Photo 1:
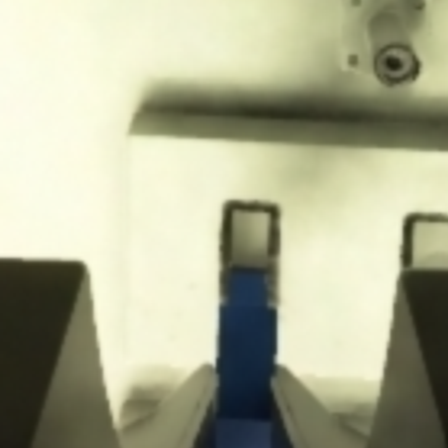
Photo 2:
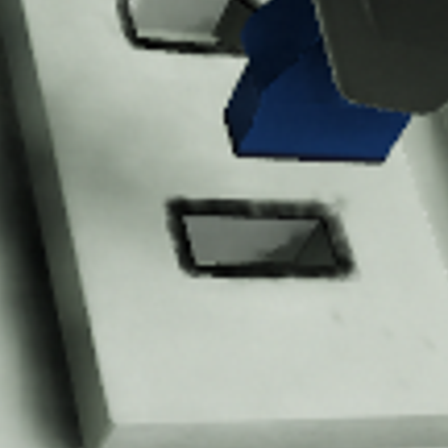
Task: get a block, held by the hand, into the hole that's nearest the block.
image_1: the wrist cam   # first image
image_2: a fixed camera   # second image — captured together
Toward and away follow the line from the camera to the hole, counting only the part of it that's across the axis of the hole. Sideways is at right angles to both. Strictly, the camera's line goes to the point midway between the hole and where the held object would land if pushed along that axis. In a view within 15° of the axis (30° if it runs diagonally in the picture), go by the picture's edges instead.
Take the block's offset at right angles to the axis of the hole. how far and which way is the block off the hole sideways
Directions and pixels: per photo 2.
1.9 mm left
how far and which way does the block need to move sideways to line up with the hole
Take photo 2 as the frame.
1.9 mm right
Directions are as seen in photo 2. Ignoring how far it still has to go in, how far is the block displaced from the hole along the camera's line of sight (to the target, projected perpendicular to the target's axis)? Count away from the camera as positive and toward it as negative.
-1.5 mm
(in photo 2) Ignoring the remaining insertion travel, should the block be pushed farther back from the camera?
Yes.
